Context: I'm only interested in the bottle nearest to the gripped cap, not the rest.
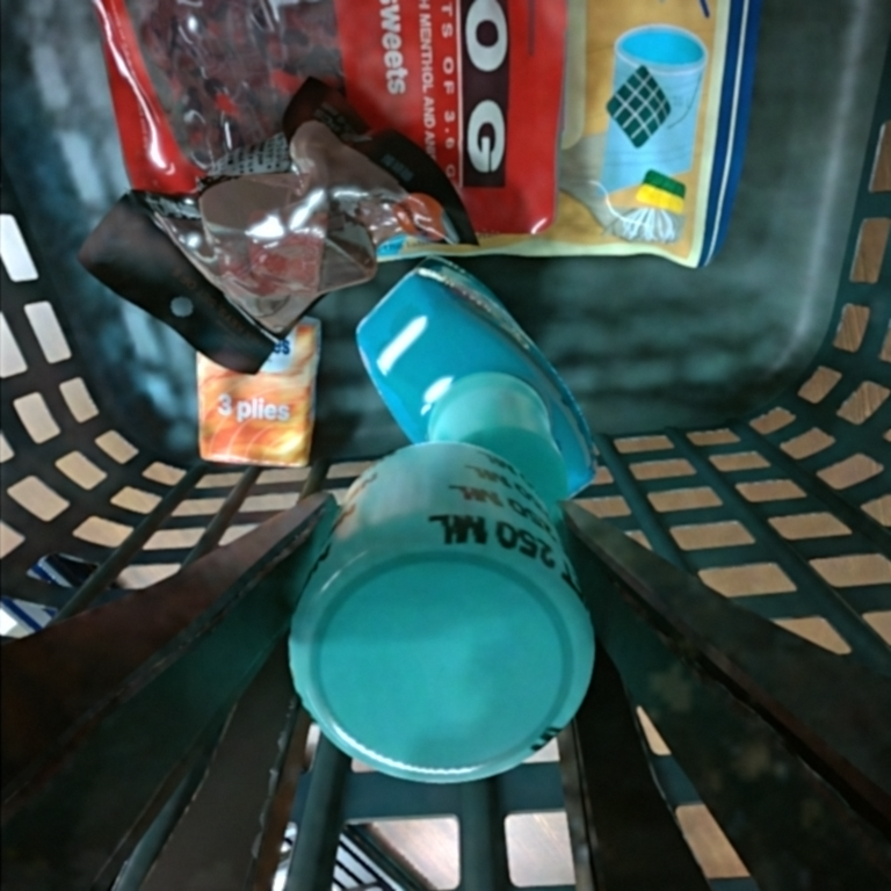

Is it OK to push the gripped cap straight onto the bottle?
Not yet. Swing the gripped cap's tail end 9° further from the camera, pivoting on its leading end. Move the gripped cap 10.2 mm to the right and 1.6 mm nearer to the camera. Then slide it straight on.

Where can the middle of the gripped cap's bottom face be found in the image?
(443, 541)

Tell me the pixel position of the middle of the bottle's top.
(500, 493)

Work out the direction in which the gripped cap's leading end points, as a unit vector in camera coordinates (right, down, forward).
[0.00, -0.25, 0.97]

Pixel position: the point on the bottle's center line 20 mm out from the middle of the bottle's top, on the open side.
(515, 566)

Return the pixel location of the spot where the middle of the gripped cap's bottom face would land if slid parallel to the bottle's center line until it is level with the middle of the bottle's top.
(443, 505)
